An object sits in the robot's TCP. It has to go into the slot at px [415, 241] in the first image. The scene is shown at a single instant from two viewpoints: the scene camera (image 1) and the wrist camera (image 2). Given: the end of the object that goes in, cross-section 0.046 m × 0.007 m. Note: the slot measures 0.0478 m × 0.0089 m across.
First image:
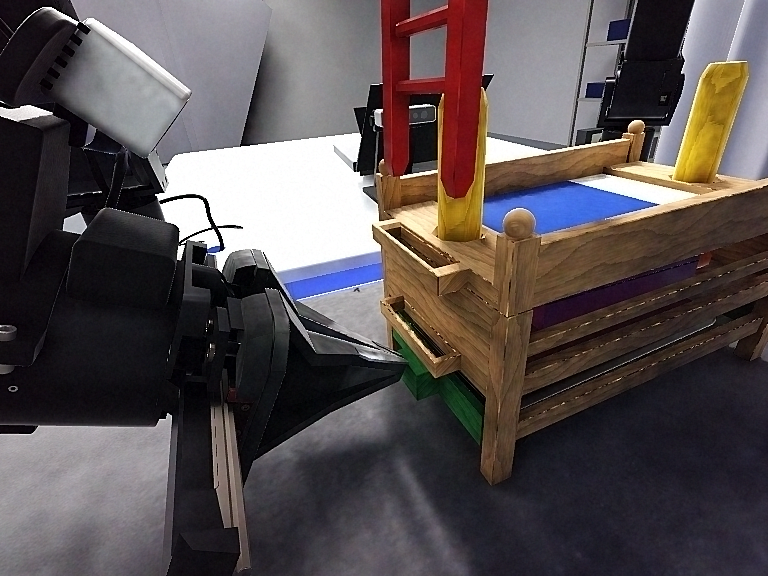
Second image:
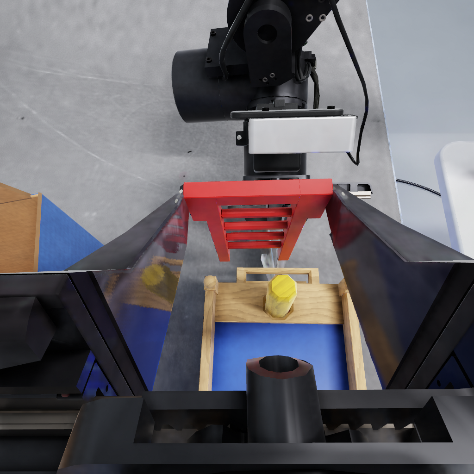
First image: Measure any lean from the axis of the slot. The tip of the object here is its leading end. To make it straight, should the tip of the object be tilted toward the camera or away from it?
The tip should be tilted 3° away from the camera.

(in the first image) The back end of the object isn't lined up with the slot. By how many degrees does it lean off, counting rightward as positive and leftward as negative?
+3°

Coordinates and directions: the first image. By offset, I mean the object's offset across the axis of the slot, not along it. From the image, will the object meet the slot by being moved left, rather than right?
Yes

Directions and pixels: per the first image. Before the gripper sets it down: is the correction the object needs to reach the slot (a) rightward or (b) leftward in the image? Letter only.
b

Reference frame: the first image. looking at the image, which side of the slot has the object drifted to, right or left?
right

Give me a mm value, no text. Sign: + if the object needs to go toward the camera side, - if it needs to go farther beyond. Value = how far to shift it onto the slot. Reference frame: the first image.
-18.2
